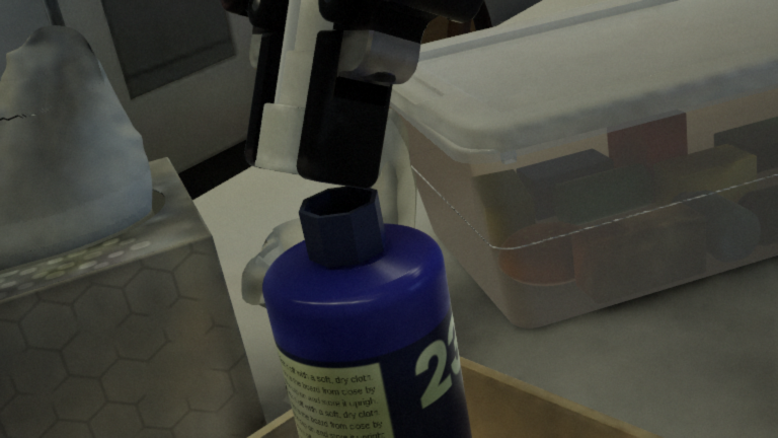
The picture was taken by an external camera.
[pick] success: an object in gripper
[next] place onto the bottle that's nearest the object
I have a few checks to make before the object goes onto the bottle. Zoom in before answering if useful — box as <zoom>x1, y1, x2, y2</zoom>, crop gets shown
<zoom>150, 0, 480, 330</zoom>
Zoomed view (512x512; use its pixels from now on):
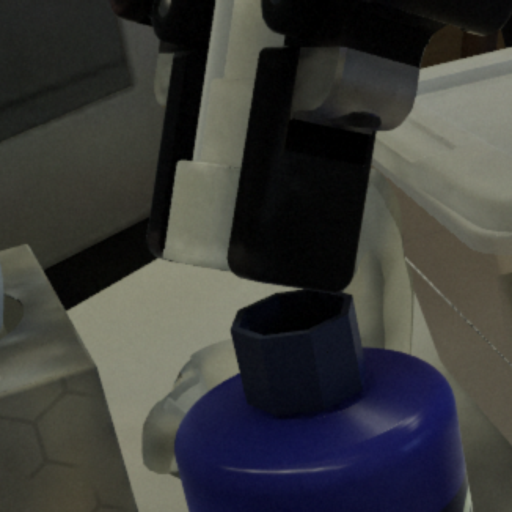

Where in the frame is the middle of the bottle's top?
(291, 311)

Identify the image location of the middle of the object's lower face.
(241, 269)

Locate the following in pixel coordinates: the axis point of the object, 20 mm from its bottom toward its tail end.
(258, 155)

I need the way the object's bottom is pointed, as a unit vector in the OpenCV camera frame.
[-0.15, 0.98, 0.09]

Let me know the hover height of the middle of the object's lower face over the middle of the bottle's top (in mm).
7

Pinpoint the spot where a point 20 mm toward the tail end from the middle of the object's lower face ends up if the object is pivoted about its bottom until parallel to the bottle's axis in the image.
(217, 160)

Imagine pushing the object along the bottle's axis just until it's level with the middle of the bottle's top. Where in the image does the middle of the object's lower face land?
(249, 304)

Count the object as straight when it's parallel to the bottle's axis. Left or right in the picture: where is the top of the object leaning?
Right

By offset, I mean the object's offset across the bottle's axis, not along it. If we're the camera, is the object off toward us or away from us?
away from us

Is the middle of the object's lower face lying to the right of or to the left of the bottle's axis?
Left

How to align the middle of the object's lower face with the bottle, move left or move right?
Right

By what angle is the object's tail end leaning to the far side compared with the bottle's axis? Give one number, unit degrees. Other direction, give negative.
+16

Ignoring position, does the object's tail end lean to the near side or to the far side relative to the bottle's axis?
Far side

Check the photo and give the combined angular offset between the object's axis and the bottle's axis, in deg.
26
